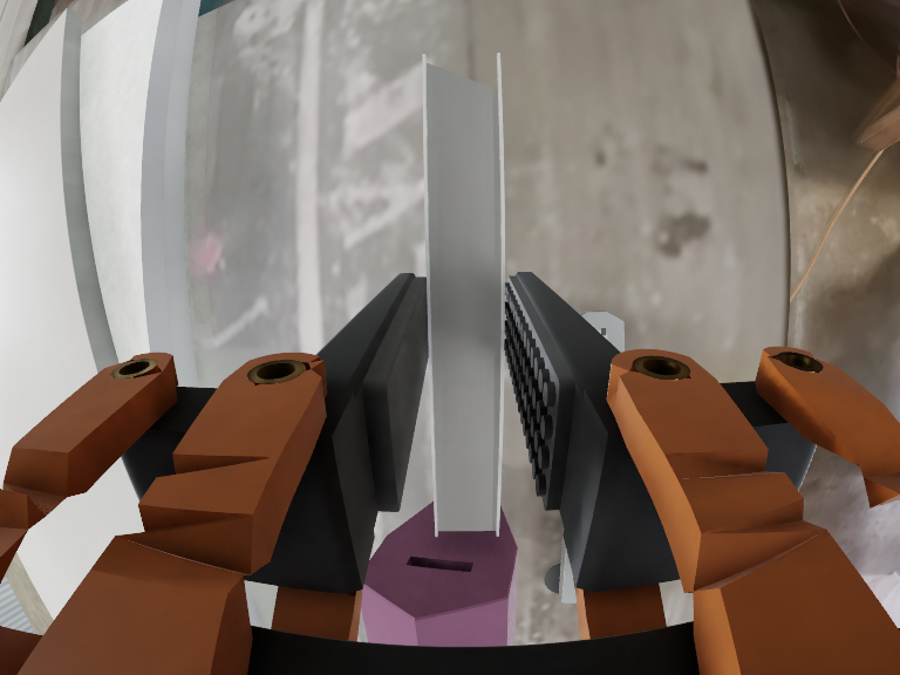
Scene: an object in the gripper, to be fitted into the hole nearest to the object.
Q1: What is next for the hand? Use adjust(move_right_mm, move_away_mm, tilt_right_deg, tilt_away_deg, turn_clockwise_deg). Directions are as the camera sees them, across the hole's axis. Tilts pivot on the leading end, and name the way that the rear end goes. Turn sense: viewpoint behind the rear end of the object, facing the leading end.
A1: adjust(-9.0, -2.1, -2, 6, 12)

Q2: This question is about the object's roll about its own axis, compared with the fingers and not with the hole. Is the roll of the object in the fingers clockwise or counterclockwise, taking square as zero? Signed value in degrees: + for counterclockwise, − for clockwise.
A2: 0
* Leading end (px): (467, 533)
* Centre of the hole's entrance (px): (439, 564)
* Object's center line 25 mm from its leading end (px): (467, 464)
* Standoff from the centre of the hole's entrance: 10.1 mm
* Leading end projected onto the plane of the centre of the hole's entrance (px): (468, 559)
